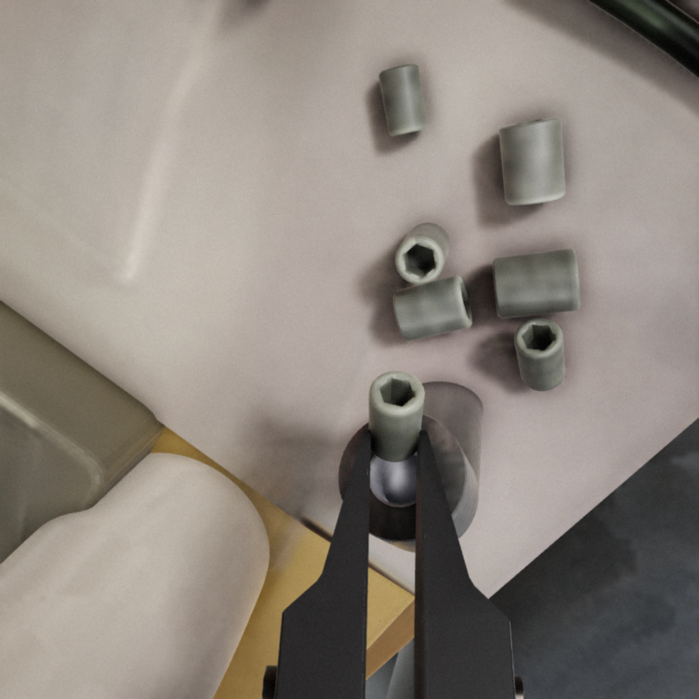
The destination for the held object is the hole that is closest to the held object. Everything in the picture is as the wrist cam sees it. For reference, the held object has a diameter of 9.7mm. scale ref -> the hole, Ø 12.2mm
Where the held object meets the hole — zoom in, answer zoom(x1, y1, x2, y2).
zoom(300, 320, 510, 530)
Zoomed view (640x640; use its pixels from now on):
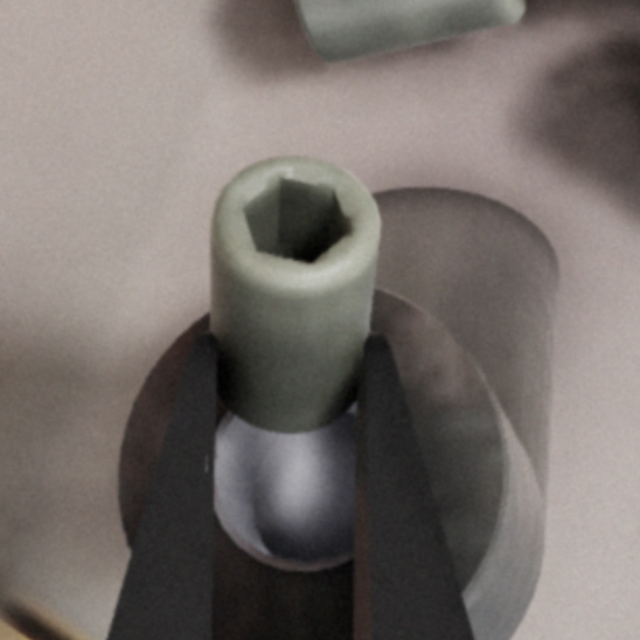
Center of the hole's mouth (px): (305, 467)
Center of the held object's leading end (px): (286, 372)
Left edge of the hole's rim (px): (215, 473)
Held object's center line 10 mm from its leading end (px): (292, 281)
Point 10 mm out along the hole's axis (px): (269, 433)
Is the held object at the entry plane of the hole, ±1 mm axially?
No
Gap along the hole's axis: 6.6 mm
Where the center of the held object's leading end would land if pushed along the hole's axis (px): (309, 398)
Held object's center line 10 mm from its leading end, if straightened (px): (248, 329)
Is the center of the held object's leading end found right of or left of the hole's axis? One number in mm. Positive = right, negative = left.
0.4
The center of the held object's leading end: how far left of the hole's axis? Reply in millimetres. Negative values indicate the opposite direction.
-0.4
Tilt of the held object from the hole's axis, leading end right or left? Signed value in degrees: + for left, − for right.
15
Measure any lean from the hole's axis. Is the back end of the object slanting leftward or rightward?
It slants rightward.
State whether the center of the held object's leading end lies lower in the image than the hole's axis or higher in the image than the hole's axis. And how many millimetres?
4.7 mm higher
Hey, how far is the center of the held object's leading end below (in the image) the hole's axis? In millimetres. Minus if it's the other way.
-4.7
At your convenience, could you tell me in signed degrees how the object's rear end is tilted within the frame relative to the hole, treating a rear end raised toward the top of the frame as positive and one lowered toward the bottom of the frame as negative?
+17°
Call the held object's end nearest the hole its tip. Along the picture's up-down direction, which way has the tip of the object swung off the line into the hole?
Downward
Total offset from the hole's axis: 4.7 mm
